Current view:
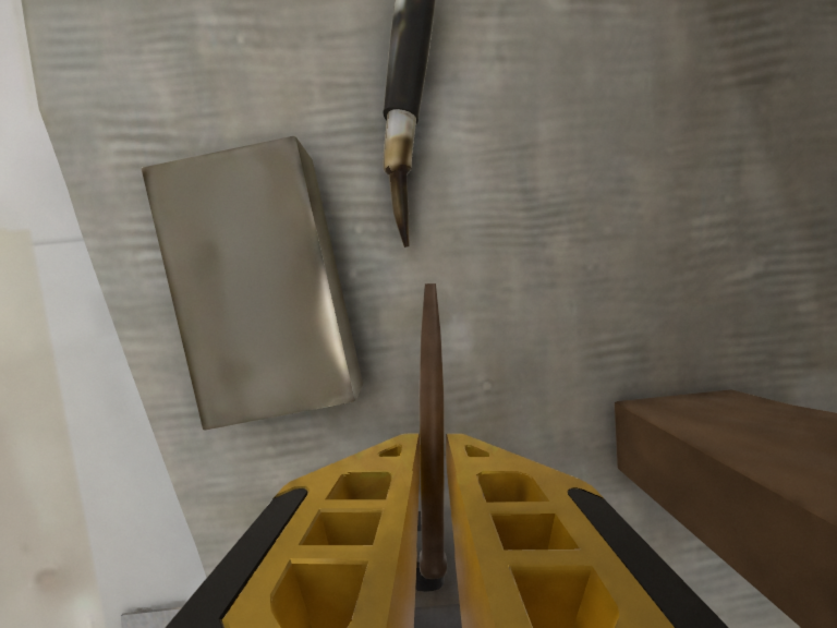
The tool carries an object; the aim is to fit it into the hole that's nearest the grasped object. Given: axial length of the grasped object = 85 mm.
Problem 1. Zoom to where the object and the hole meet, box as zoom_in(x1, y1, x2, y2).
zoom_in(340, 450, 510, 620)
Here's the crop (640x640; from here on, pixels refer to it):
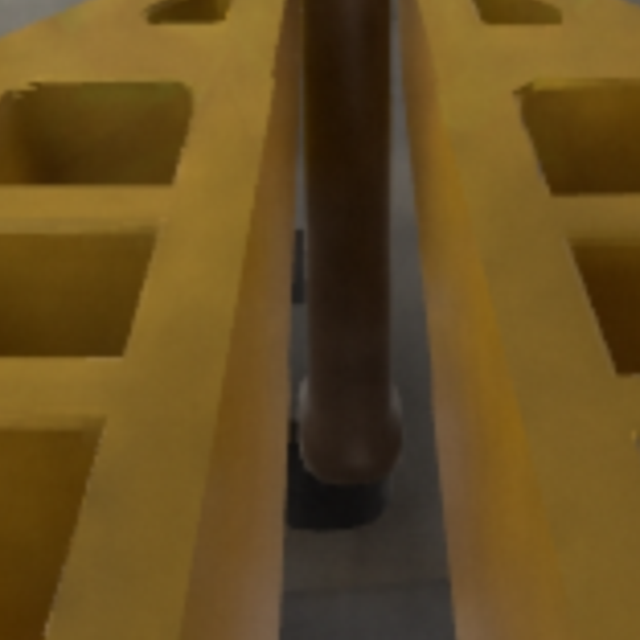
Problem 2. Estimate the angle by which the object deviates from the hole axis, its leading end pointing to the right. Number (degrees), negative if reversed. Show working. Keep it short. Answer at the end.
Leading end at [350, 443]
30 mm back along its center line: [346, 107]
If it were straight, that would be at [339, 82]
The difference has a component of 6.0 px to the right
At about 13.12 px/mm, that's 6.0 / 13.12 = 0.5 mm
Its tail end leans asin(0.5 / 30) = 1° that way, so its leading end points to the left
Answer: -1
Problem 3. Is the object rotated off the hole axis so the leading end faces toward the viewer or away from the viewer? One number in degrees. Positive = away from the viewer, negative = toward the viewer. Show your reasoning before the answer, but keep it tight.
Leading end at [350, 443]
30 mm back along its center line: [346, 107]
If it were straight, that would be at [339, 82]
The difference has a component of 24.0 px toward the viewer
At about 7.74 px/mm, that's 24.0 / 7.74 = 3.1 mm
Its tail end leans asin(3.1 / 30) = 6° that way, so its leading end points away from the viewer
Answer: 6
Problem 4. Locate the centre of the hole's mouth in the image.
[328, 469]
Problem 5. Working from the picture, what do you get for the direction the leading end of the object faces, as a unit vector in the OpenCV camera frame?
[0.02, 0.98, 0.18]
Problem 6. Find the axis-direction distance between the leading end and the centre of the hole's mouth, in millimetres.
1.9 mm
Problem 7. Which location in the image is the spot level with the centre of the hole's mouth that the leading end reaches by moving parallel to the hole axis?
[350, 466]
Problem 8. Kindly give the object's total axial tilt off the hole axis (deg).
6 degrees
